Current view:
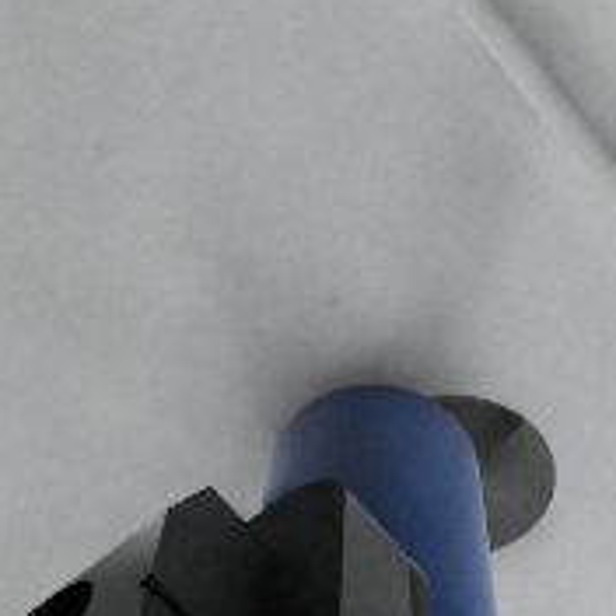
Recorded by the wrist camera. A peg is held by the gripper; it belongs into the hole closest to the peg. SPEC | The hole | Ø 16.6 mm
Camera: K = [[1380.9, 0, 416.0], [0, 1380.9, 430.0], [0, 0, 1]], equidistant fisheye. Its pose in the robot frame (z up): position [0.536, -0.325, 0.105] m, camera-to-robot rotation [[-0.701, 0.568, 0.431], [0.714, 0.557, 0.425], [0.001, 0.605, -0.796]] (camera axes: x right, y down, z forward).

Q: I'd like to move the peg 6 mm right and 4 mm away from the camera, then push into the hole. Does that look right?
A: Not yet. Swing the peg's rear end 11° away from the camera, pivoting on its leading end. Then make that move, and push it straight in.
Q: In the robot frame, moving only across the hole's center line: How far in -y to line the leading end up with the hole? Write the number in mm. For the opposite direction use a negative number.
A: -7
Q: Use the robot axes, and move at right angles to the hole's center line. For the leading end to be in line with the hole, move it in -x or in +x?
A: -x
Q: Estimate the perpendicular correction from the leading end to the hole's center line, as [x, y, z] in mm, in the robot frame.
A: [-1.2, 7.1, 0.0]
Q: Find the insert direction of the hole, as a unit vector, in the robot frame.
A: [0.00, 0.00, -1.00]
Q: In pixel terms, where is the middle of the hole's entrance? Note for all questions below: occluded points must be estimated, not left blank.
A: [449, 482]
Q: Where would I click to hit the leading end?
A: [373, 477]
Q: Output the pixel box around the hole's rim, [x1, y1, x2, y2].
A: [344, 396, 554, 559]
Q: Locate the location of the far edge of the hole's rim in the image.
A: [447, 559]
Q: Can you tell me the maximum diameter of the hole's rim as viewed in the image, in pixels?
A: 210
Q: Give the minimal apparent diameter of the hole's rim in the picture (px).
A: 162
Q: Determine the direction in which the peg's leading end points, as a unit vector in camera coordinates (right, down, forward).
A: [-0.02, -0.45, 0.89]
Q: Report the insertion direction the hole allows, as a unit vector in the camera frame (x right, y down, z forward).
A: [0.00, -0.61, 0.80]
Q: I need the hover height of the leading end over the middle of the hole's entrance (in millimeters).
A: 4
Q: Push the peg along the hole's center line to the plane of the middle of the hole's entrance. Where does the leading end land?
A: [374, 441]
